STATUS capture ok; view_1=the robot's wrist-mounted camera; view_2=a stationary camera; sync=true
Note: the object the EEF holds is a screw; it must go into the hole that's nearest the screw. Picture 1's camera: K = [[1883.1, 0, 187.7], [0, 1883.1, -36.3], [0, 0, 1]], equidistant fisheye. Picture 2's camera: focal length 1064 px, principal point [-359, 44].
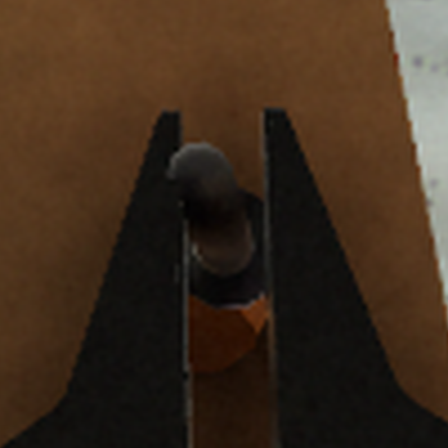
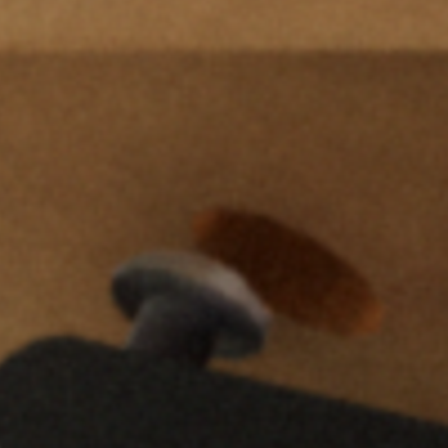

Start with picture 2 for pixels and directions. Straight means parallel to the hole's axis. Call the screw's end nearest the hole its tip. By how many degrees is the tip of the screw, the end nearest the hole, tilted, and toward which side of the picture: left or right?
10° to the left

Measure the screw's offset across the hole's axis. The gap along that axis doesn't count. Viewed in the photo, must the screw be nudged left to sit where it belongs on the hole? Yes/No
No

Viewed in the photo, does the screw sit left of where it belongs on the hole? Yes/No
Yes

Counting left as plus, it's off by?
3 mm

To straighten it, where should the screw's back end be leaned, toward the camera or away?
It should be leaned away from the camera.

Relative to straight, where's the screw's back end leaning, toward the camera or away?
It's leaning toward the camera.
